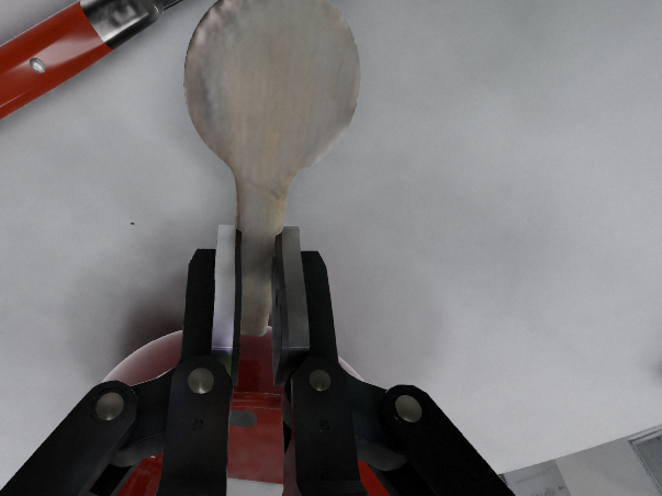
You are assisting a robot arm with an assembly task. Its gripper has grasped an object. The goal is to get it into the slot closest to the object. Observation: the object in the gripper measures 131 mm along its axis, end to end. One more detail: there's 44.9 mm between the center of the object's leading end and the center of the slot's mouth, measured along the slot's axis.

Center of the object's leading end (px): (247, 329)
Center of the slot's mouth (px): (238, 418)
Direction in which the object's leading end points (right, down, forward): [-0.05, 0.64, 0.77]
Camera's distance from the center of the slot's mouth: 22.1 cm
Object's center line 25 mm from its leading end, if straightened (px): (252, 282)
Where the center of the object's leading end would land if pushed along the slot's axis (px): (241, 396)

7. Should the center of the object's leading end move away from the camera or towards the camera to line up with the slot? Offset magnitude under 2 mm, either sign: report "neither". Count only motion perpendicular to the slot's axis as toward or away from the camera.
Towards

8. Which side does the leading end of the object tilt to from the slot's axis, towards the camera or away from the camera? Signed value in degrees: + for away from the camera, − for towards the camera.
+13

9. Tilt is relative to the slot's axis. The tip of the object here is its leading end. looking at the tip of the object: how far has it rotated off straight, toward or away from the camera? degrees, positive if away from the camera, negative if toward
+13°
